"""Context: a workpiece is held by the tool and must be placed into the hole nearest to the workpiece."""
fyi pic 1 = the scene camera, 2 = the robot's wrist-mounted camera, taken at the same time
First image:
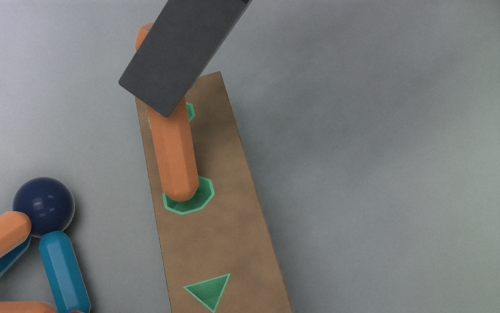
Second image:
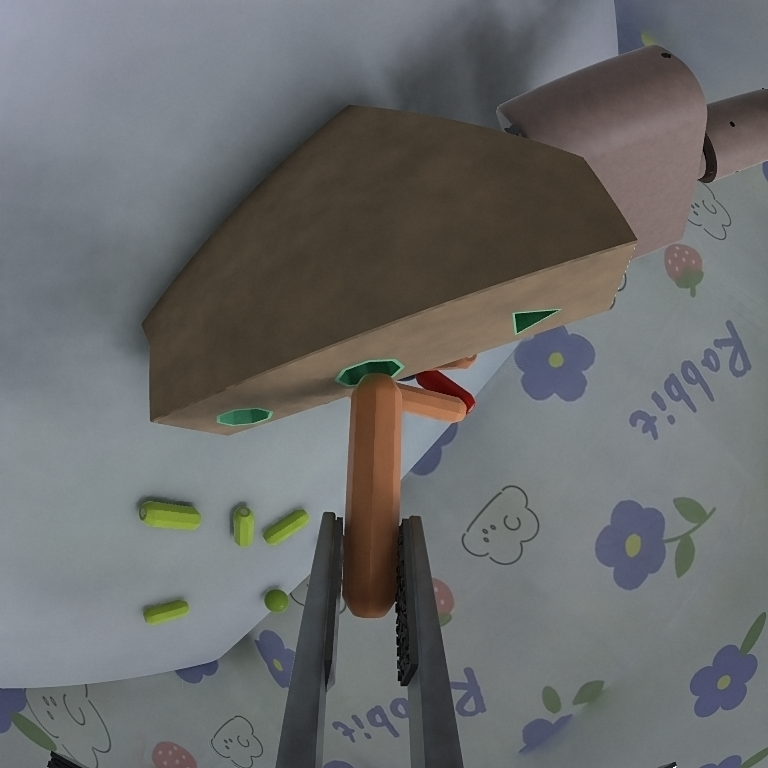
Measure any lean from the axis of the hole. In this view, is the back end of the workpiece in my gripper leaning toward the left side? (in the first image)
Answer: No
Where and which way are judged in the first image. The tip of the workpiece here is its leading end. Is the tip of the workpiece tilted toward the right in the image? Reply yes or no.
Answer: no
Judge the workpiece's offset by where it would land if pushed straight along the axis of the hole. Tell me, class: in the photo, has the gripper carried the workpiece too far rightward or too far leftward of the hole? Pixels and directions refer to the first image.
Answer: It has carried it too far leftward.
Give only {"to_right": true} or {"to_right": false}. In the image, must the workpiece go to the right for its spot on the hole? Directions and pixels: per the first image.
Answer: {"to_right": true}
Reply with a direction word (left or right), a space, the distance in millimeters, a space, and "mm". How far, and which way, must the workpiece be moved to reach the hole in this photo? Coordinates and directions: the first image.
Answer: right 2.8 mm
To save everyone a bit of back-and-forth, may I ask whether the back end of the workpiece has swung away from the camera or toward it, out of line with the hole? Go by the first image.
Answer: Away
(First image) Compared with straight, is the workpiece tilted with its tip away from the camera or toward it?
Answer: It's tilted with its tip toward the camera.
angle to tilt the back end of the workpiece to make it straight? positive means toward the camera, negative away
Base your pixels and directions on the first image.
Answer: +12°
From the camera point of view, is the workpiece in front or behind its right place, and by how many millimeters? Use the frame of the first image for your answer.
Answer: In front, 1.3 mm
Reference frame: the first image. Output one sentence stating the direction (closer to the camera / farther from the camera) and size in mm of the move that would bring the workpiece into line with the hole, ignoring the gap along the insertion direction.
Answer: Move it 1.3 mm farther from the camera.
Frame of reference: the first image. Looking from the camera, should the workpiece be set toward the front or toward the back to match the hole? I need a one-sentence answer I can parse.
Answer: It should be set toward the back.
